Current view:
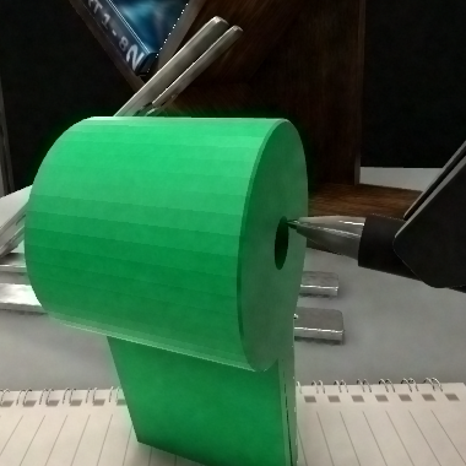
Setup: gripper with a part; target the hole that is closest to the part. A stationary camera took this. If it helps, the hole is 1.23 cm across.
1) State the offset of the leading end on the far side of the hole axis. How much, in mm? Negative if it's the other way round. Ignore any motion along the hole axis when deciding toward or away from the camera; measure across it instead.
-2.9
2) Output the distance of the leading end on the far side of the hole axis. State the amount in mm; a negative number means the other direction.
-2.9
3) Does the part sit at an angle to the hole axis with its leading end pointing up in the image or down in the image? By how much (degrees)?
up, 6°
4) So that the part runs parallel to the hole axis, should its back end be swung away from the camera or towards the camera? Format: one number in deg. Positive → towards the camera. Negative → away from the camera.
-2
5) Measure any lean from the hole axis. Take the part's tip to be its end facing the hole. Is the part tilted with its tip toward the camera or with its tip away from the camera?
It's tilted 2° with its tip away from the camera.
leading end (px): [285, 222]
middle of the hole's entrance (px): [281, 242]
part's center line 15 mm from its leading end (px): [355, 237]
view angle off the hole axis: 76°
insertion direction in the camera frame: [-0.91, -0.06, 0.42]
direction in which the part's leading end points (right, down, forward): [-0.87, -0.17, 0.46]
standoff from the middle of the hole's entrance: 1.1 mm
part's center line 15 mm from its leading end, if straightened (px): [356, 229]
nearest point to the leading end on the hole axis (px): [286, 243]
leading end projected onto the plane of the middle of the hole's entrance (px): [280, 221]
